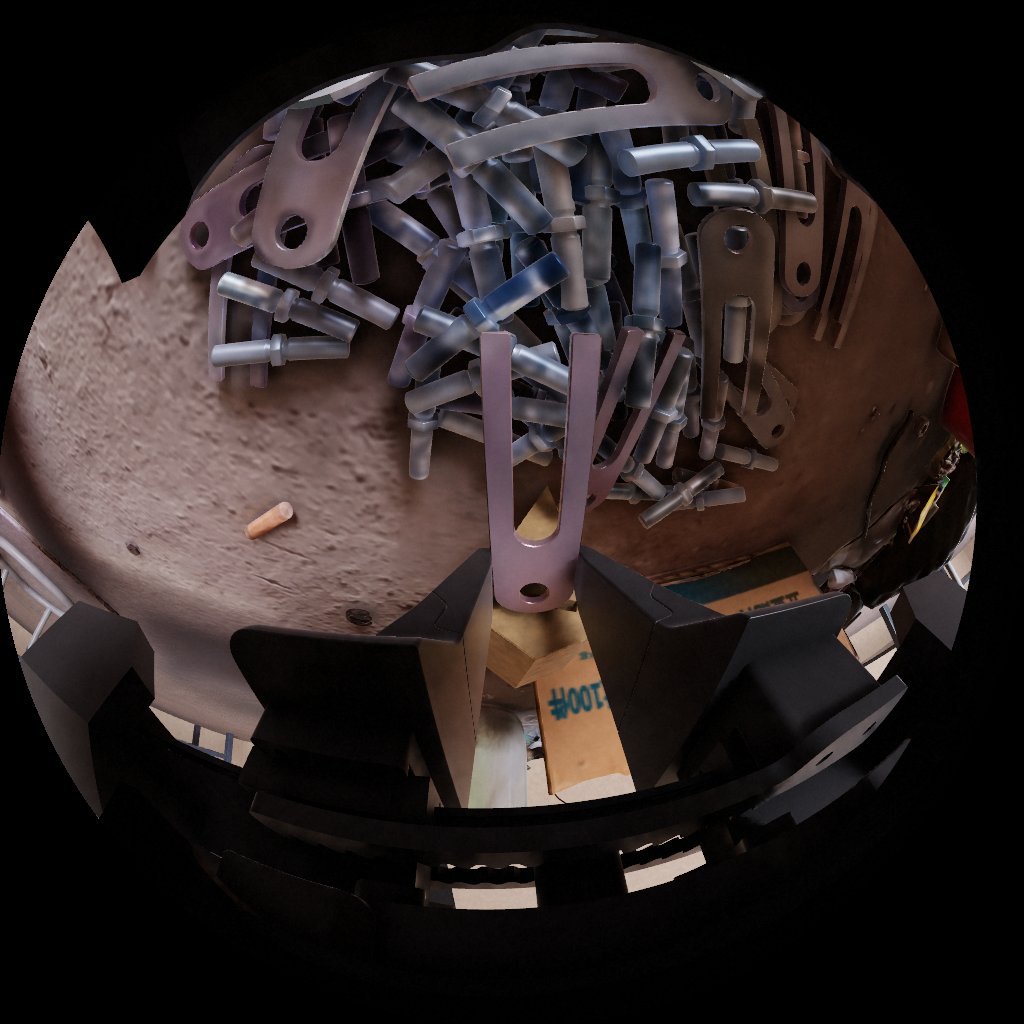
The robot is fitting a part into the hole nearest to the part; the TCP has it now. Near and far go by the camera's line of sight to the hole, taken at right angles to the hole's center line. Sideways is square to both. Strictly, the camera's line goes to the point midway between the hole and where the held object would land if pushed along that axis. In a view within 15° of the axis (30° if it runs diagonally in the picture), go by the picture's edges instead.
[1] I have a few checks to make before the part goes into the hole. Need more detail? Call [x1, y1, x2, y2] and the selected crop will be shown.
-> [390, 310, 770, 690]
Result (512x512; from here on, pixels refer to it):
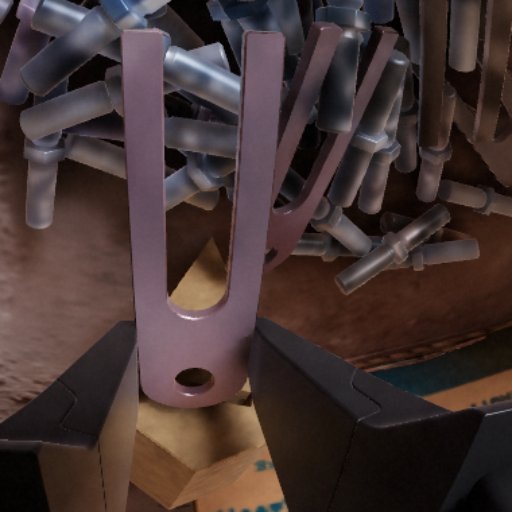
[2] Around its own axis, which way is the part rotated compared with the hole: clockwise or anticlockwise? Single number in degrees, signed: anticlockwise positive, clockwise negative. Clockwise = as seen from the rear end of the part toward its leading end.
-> 7
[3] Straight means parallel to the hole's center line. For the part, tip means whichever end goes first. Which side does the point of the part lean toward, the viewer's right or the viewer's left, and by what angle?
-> The viewer's right, 14°
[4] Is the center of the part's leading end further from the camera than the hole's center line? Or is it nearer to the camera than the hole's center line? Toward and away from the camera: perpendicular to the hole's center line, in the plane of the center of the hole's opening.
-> Nearer
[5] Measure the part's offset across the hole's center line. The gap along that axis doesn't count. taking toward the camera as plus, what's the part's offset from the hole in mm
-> +7.0 mm
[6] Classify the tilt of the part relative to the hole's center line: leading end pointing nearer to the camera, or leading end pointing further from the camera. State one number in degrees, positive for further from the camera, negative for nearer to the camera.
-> -7
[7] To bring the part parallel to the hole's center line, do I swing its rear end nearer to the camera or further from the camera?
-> Nearer
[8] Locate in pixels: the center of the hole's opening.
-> [202, 391]
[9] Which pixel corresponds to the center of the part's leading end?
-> [192, 404]
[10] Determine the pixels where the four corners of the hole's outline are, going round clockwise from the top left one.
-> [152, 375], [251, 392], [251, 407], [150, 390]
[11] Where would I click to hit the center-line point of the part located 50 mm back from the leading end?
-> [199, 230]
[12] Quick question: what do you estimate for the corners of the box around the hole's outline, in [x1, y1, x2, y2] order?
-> [150, 375, 251, 407]
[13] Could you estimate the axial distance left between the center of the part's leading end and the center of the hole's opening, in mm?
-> 3.6 mm
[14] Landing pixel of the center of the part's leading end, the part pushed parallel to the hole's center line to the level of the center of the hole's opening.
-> [189, 410]
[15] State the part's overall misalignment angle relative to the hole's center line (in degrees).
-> 16°
